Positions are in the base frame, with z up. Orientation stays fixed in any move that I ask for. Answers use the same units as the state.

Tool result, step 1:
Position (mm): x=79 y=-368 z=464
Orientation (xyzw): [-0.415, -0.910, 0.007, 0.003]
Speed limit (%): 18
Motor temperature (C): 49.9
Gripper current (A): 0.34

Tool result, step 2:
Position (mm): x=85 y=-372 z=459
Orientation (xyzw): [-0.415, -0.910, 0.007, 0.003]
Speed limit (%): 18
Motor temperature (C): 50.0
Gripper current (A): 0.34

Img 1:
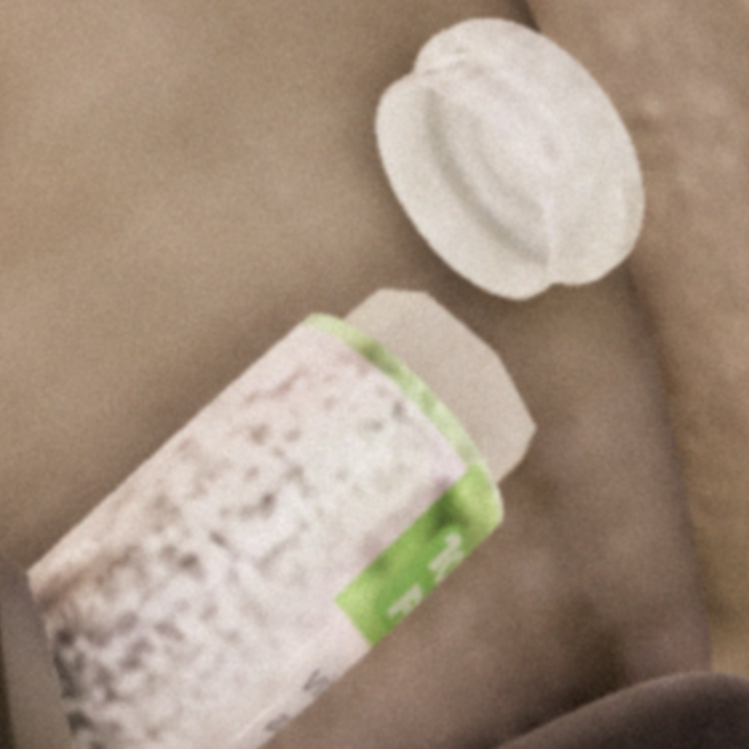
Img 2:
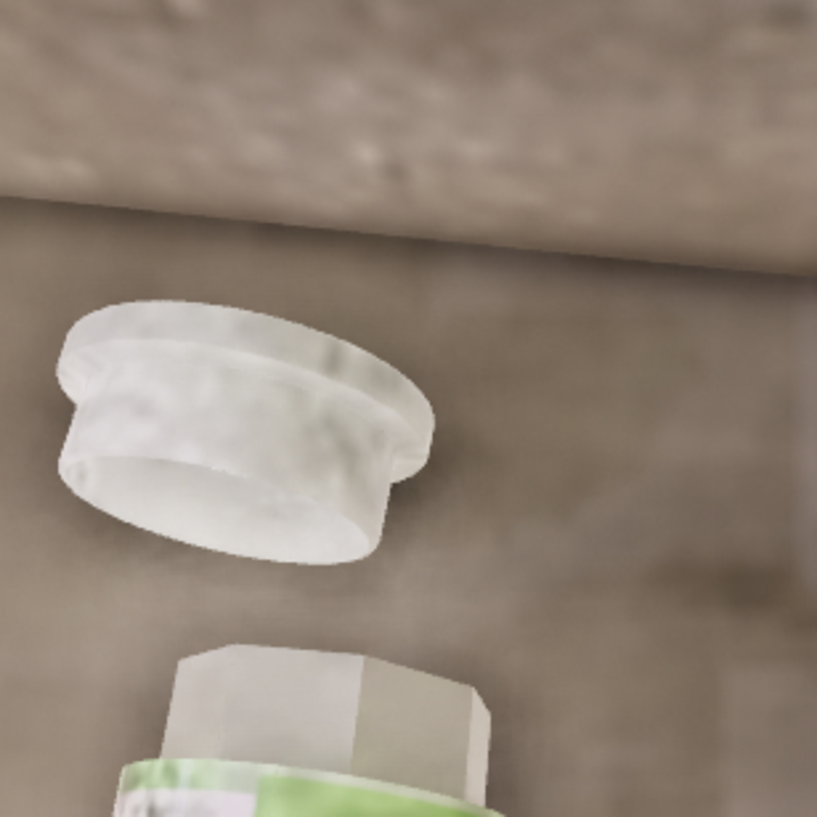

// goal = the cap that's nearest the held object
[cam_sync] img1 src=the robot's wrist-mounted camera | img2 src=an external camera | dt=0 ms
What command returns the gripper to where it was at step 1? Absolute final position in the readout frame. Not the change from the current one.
x=79 y=-368 z=464
